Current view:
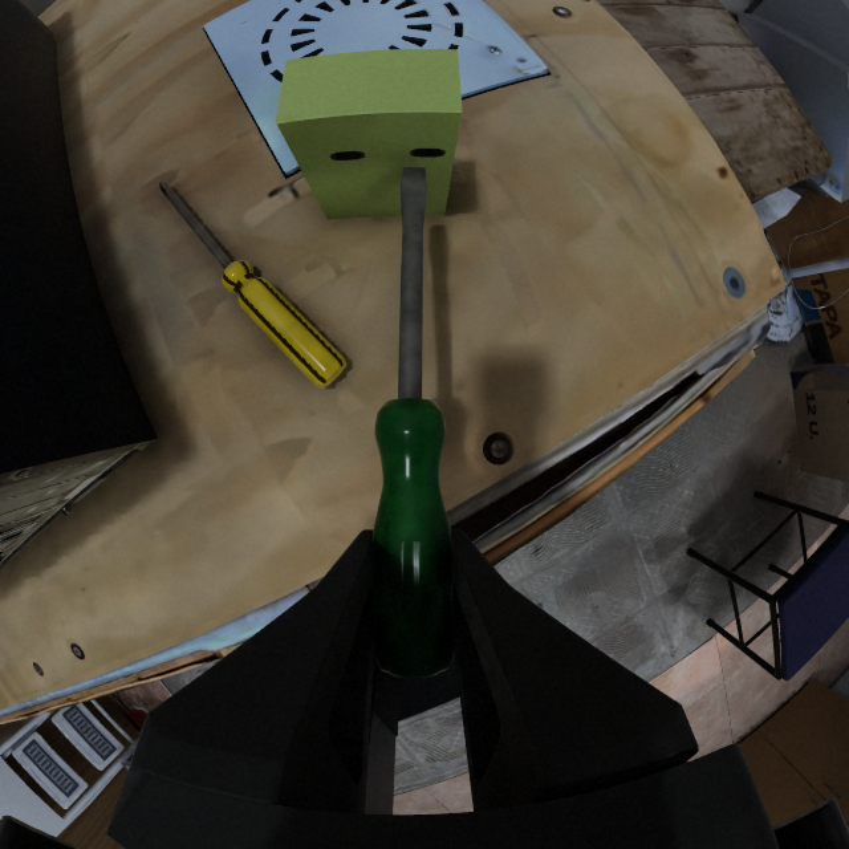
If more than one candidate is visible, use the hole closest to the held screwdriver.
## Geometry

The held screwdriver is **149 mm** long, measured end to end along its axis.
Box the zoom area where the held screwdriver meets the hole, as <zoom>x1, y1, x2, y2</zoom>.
<zoom>350, 140, 490, 280</zoom>
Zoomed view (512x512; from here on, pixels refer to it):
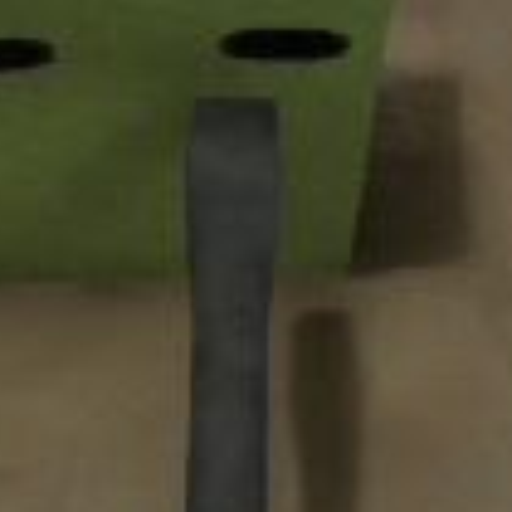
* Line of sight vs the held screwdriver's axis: 47°
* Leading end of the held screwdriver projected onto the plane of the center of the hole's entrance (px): (234, 52)
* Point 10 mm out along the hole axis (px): (287, 137)
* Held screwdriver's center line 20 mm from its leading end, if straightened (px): (237, 297)
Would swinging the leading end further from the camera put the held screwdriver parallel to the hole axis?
No
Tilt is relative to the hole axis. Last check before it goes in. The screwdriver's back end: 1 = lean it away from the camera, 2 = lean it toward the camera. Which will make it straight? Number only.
1
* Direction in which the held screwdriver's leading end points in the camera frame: [-0.01, -0.99, 0.14]
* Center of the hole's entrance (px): (285, 44)
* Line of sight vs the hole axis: 58°
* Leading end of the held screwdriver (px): (234, 101)
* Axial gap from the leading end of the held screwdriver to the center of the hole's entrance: 5.3 mm
